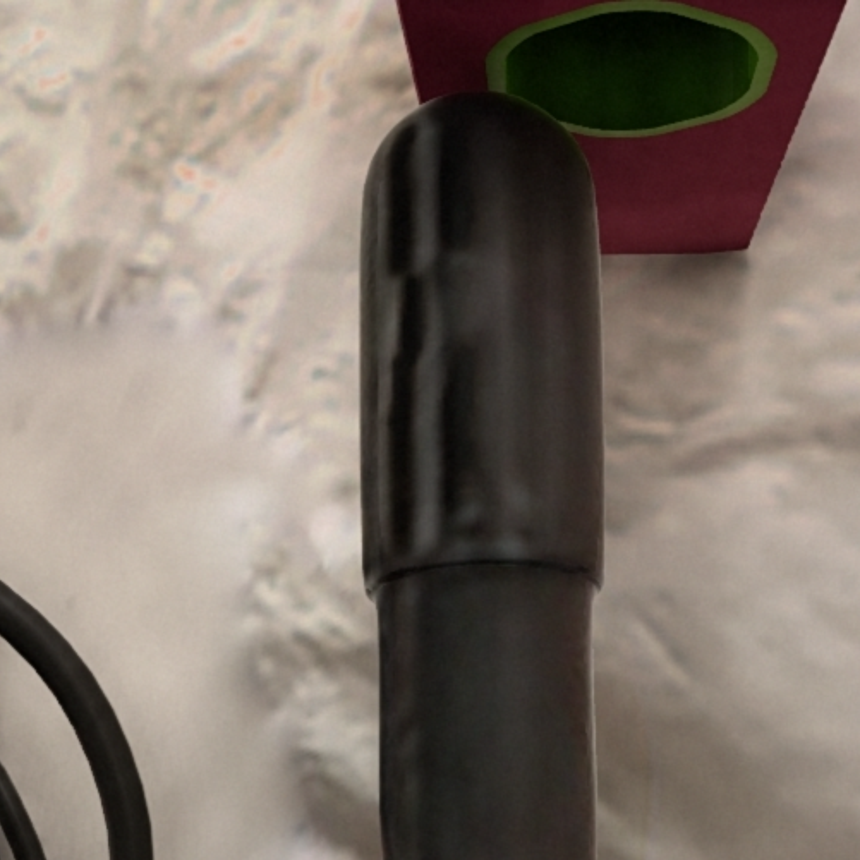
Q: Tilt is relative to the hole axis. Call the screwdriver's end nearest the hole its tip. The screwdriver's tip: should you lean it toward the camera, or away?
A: toward
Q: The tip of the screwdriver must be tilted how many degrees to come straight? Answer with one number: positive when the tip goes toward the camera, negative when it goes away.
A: +9°
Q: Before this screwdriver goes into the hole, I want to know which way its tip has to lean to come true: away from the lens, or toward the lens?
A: Toward the lens
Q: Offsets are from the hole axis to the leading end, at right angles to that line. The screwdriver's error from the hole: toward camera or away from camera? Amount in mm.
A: Toward camera, 0.8 mm.
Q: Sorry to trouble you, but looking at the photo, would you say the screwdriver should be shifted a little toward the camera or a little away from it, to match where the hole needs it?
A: away
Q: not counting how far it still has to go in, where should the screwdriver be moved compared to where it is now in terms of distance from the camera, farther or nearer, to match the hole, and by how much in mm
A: farther, 0.8 mm
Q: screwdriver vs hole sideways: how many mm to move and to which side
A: 13.2 mm, right
